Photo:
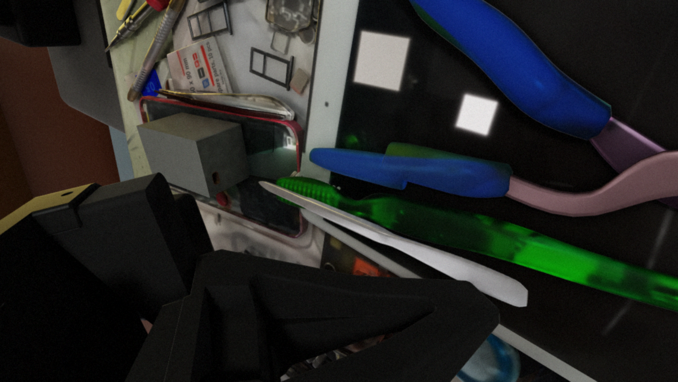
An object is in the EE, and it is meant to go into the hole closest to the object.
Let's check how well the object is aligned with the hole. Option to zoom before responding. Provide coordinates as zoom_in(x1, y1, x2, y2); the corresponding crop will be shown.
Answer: zoom_in(180, 110, 310, 240)
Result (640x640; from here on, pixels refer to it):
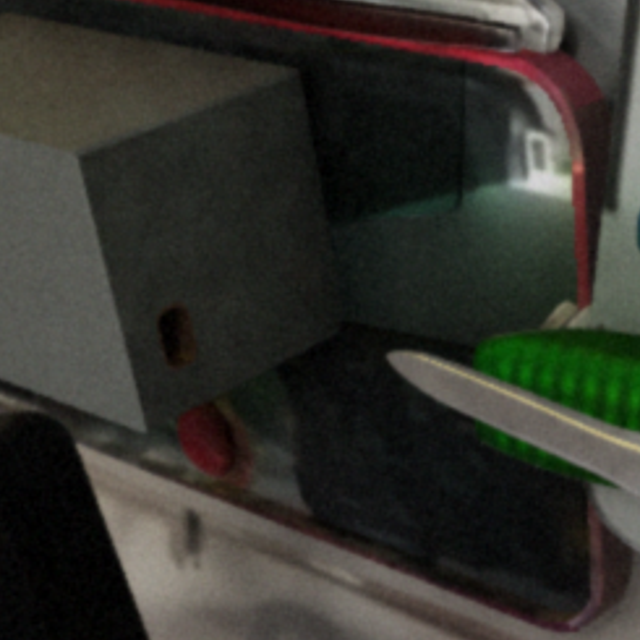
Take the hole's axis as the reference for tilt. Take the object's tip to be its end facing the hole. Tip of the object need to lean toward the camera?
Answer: Yes
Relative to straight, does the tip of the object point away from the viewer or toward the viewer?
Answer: away
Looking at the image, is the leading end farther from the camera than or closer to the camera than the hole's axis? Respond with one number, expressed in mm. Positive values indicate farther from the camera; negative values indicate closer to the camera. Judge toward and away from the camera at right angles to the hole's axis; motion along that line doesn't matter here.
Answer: 3.9
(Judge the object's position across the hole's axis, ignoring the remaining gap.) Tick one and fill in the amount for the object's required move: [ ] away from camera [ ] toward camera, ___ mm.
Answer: Toward camera, 3.9 mm
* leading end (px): [388, 357]
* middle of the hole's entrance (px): [177, 336]
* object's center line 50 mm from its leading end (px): [628, 460]
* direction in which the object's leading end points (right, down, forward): [-0.62, -0.21, 0.75]
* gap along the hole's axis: 30.6 mm
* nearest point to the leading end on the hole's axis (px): [350, 393]
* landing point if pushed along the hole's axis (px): [215, 303]
